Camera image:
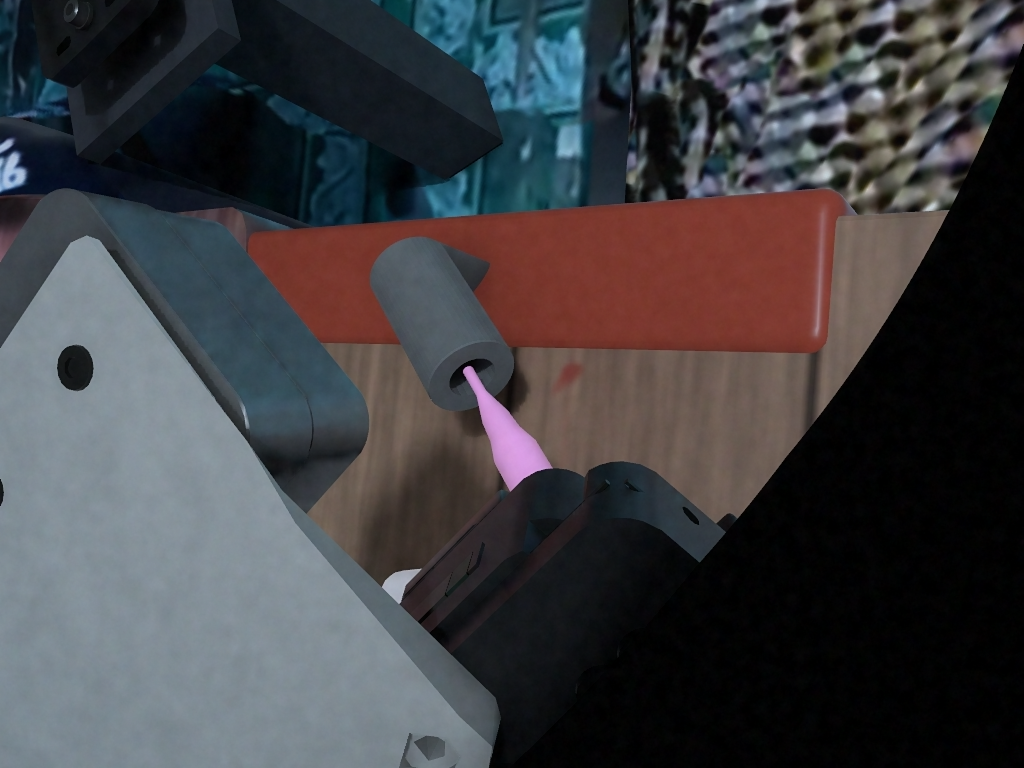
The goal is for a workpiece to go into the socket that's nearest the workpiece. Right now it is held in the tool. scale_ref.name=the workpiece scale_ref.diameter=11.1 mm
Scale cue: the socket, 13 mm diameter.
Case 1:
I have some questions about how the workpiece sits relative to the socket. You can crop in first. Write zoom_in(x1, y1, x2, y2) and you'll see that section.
zoom_in(370, 300, 590, 520)
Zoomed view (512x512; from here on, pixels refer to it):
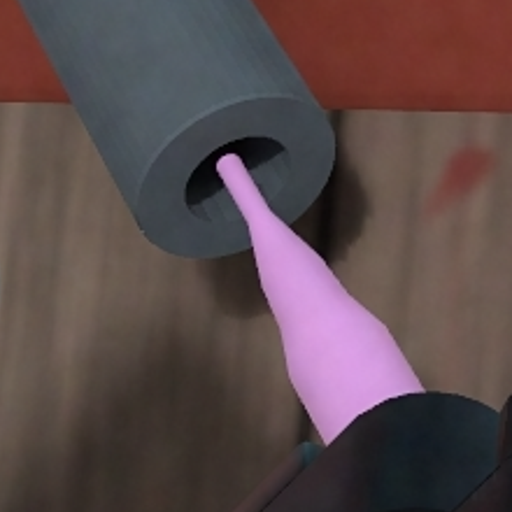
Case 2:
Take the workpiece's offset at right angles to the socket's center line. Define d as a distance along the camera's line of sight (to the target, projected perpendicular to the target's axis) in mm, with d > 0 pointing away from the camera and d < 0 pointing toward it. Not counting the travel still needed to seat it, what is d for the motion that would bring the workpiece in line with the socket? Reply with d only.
6.0
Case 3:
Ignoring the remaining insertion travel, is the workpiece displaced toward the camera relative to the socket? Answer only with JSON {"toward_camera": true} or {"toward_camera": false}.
{"toward_camera": true}
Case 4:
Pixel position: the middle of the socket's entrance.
x=238, y=180
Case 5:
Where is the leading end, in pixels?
x=228, y=163
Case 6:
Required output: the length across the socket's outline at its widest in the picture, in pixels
116 px
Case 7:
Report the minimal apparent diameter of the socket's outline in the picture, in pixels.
74 px
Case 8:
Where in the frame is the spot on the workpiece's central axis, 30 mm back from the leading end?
x=339, y=355
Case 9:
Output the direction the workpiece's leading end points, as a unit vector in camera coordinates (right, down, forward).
[-0.41, -0.66, 0.63]
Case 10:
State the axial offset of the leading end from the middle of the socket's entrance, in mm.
2.3 mm
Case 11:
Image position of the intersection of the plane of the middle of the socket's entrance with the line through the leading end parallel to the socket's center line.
x=220, y=150
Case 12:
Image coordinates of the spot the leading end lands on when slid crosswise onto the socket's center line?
x=245, y=193
